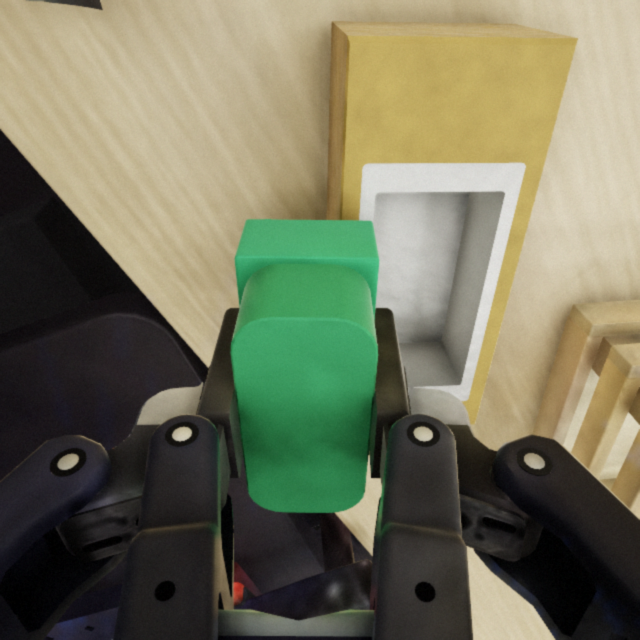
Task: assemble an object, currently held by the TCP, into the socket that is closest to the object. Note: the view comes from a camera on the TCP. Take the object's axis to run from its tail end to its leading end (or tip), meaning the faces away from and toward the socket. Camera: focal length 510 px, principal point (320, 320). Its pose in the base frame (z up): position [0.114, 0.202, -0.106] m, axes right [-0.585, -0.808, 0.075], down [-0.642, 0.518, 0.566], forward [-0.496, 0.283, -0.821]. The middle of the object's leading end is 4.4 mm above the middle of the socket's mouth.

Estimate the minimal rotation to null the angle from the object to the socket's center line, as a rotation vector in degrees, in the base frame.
[5, -2, 0]

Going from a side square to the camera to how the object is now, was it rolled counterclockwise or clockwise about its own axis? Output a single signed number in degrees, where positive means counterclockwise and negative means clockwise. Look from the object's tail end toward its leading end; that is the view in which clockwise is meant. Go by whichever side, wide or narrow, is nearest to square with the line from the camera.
+2

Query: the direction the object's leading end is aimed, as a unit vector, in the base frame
[-0.03, -0.08, -1.00]

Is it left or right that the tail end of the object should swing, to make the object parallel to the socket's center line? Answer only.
Right

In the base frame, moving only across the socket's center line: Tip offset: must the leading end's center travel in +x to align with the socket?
No

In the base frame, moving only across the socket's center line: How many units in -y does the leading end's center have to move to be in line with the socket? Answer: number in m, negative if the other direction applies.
+0.0285

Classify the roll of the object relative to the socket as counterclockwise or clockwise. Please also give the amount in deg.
Counterclockwise, 1°

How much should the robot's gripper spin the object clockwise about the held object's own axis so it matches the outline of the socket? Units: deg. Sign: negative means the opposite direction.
+1

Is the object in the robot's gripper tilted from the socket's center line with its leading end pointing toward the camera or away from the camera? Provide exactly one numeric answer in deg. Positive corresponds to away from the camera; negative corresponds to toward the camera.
0
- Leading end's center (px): (309, 324)
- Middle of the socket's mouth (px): (424, 301)
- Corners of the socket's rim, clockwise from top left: (375, 192), (505, 191), (460, 385), (359, 389)
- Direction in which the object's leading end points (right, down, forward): [0.01, -0.59, 0.81]
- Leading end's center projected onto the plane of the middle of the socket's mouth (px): (308, 315)
